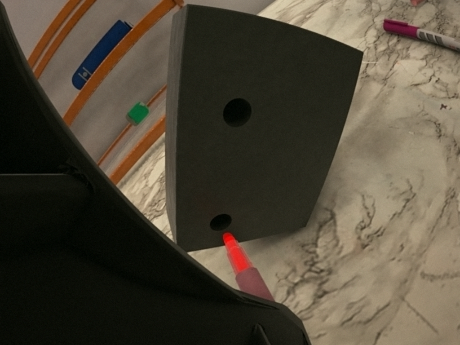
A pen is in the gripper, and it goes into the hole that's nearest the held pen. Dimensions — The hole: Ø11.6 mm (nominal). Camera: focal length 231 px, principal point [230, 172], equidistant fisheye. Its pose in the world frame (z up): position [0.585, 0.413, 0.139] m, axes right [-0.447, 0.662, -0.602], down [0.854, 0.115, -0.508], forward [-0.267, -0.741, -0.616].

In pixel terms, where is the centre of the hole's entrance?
[220, 222]

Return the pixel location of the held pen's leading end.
[226, 233]

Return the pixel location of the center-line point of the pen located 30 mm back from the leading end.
[250, 281]

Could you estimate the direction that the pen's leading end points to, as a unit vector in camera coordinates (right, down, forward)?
[-0.35, -0.52, 0.78]

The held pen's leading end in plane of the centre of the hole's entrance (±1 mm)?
No

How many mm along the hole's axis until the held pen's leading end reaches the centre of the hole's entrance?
2.8 mm

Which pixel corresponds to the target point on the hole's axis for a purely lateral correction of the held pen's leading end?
[222, 226]

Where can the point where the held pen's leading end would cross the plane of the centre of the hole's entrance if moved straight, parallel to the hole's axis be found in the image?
[224, 229]

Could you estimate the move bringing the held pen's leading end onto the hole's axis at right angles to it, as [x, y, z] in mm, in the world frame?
[-2.3, 1.3, 5.8]

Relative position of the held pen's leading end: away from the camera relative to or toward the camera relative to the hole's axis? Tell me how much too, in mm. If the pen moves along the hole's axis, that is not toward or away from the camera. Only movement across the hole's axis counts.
Away, 6.3 mm

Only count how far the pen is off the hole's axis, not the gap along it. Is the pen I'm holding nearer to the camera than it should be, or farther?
It's farther than it should be.

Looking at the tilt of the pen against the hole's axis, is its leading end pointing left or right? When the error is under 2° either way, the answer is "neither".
neither

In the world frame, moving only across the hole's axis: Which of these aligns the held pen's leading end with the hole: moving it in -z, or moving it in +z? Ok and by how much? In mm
+z, 5.8 mm

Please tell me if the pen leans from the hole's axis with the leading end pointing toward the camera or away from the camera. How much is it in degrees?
0°

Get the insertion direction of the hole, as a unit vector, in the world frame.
[-0.49, -0.87, 0.00]

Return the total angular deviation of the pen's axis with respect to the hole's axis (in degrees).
0°
